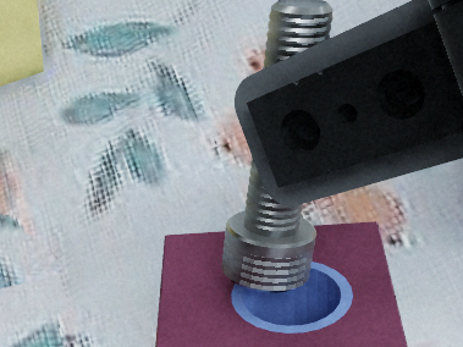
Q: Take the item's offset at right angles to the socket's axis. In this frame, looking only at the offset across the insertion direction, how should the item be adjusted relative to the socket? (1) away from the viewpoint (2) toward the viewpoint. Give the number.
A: 2
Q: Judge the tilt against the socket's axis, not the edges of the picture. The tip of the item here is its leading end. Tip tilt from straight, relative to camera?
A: 10° toward the camera.
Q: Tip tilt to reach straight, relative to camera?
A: 10° away from the camera.
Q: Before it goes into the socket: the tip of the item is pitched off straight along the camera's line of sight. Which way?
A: Toward the lens
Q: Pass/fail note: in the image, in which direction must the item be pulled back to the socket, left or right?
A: Right
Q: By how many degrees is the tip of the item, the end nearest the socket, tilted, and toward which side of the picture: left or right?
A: 9° to the left
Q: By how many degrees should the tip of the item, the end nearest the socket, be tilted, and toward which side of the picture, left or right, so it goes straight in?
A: 9° to the right
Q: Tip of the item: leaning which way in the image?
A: Left
